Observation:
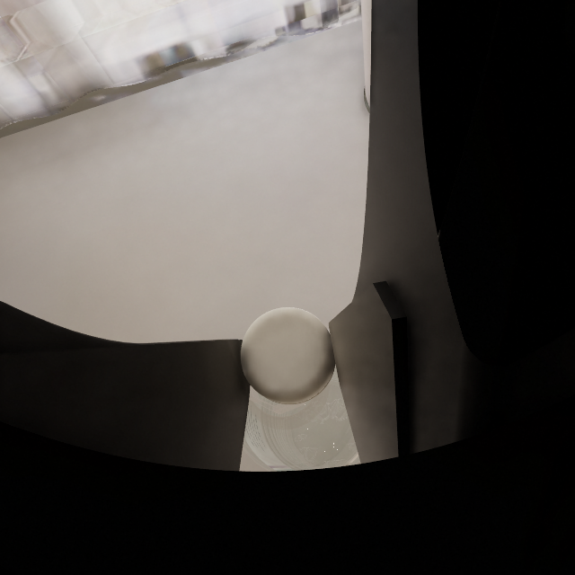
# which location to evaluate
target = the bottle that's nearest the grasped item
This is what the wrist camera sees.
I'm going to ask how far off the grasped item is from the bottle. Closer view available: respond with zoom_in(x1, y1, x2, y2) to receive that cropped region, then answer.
zoom_in(210, 260, 390, 440)
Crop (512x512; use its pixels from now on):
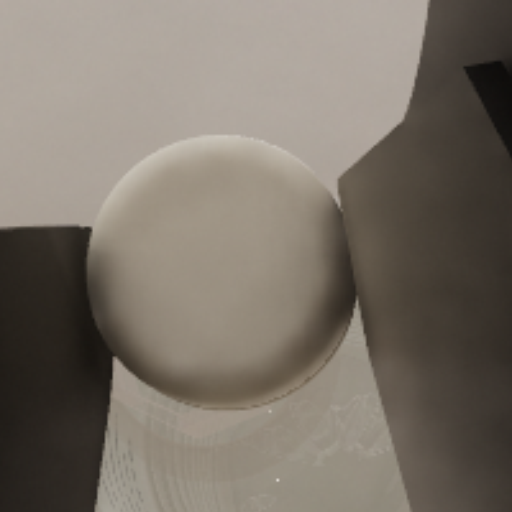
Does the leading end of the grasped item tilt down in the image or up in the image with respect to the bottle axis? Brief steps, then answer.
Leading end at [229, 277]
10 mm back along its center line: [216, 263]
If it were straight, that would be at [210, 254]
The difference has a component of 9.4 px down in the image
At about 9.48 px/mm, that's 9.4 / 9.48 = 1.0 mm
Its rear end leans asin(1.0 / 10) = 6° that way, so its leading end points up in the image
Final answer: Up
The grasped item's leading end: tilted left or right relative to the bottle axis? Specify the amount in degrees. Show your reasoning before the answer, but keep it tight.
Leading end at [229, 277]
10 mm back along its center line: [216, 263]
If it were straight, that would be at [210, 254]
The difference has a component of 6.1 px right
At about 9.54 px/mm, that's 6.1 / 9.54 = 0.6 mm
Its rear end leans asin(0.6 / 10) = 3° that way, so its leading end points left
Final answer: 3° left
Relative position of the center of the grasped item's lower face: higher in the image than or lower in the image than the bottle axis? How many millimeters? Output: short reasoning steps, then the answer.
Leading end at [229, 277], bottle at [187, 321]
Gap along the axis ≈ 3.1 mm
Pushed straight on, it lands at [234, 284]
Its miss has a component of 35.5 px up in the image
Scale that way ≈ 8.73 px/mm
Offset = 35.5 / 8.73 = 4.1 mm
Final answer: 4.1 mm higher
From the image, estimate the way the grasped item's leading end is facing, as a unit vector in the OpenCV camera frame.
[0.13, 0.32, 0.94]
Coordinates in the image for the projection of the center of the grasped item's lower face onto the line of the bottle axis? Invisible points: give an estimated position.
[181, 316]
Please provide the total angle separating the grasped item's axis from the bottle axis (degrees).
7
